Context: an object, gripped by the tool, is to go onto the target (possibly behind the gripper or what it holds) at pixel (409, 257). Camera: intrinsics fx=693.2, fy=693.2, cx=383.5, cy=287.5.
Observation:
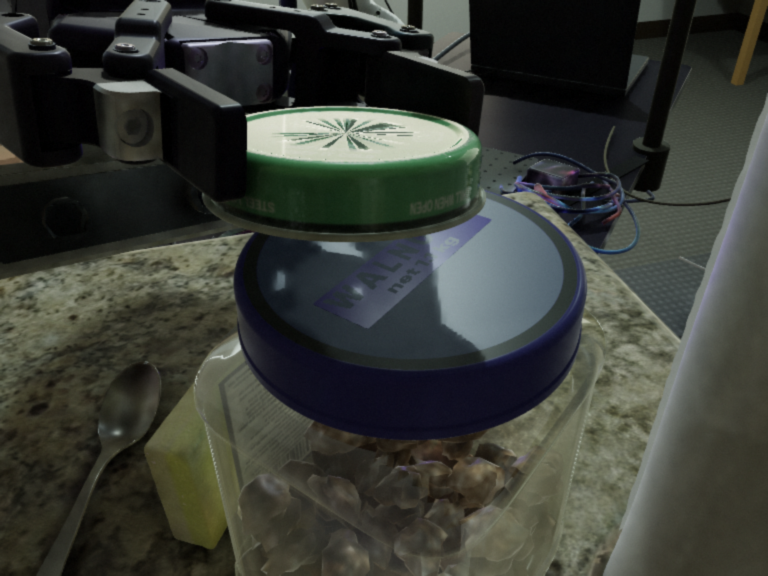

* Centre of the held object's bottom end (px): (345, 192)
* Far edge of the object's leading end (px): (349, 157)
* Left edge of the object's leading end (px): (205, 189)
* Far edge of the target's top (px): (403, 177)
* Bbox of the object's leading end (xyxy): [202, 157, 485, 243]
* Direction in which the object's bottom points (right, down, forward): [-0.03, 0.91, 0.42]
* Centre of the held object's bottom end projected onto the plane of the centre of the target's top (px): (350, 302)
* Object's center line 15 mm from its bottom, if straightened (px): (343, 140)
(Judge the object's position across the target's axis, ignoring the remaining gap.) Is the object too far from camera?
No
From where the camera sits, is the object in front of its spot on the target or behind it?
in front
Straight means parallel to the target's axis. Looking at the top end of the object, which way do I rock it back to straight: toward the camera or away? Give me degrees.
Toward the camera, 11°
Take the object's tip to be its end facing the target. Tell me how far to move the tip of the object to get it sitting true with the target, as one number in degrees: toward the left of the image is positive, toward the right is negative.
-2°
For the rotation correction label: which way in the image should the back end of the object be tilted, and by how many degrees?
Left, 2°
